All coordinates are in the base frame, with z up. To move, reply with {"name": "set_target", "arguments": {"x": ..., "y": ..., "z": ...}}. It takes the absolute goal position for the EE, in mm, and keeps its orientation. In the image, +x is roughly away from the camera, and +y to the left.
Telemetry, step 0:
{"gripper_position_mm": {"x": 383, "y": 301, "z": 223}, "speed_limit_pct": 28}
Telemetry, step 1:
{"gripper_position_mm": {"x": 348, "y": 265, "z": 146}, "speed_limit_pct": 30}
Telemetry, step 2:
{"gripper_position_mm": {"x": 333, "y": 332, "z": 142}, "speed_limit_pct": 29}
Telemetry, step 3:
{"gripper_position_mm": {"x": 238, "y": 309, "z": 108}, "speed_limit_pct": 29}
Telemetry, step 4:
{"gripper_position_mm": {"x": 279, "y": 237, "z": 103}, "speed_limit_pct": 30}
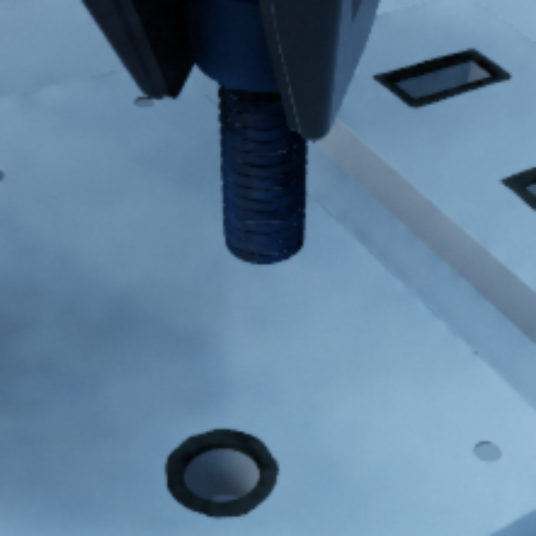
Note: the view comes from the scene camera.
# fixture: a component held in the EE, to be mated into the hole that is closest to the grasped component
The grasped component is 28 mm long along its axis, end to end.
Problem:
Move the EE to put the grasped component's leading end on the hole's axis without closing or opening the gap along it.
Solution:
{"name": "set_target", "arguments": {"x": 274, "y": 242, "z": 103}}

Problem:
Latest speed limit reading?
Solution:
30%
